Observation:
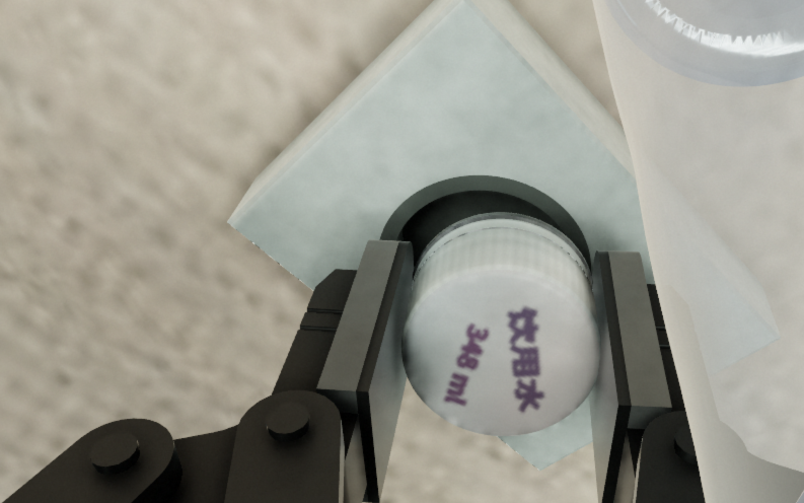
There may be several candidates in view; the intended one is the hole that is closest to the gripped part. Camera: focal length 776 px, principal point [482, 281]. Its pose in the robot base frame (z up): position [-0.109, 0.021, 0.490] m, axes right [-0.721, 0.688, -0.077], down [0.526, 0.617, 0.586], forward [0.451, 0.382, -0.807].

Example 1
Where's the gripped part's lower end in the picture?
[501, 297]

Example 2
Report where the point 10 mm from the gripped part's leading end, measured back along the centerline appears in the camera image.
[499, 326]

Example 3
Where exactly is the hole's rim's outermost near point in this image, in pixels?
[491, 190]

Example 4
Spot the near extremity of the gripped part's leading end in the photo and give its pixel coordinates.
[512, 212]

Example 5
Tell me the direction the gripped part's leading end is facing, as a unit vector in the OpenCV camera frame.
[0.06, -0.45, 0.89]

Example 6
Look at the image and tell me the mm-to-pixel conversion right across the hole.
5.5

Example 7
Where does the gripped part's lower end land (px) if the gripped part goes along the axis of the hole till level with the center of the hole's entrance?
[504, 265]

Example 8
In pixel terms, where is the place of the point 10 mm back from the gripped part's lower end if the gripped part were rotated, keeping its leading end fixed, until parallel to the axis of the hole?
[498, 334]

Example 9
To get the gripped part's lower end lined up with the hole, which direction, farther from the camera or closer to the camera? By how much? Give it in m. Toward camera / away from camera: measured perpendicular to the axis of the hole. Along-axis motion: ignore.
0.0017 m farther

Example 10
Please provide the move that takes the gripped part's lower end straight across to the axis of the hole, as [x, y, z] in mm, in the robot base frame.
[3.8, -1.7, 0.0]

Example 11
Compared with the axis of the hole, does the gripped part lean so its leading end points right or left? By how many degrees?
0°

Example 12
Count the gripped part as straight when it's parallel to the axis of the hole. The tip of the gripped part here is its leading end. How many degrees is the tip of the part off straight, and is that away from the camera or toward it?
9°, away from the camera

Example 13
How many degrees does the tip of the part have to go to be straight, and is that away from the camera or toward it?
9°, toward the camera

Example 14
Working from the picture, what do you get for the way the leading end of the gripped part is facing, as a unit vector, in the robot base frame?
[0.12, 0.10, -0.99]
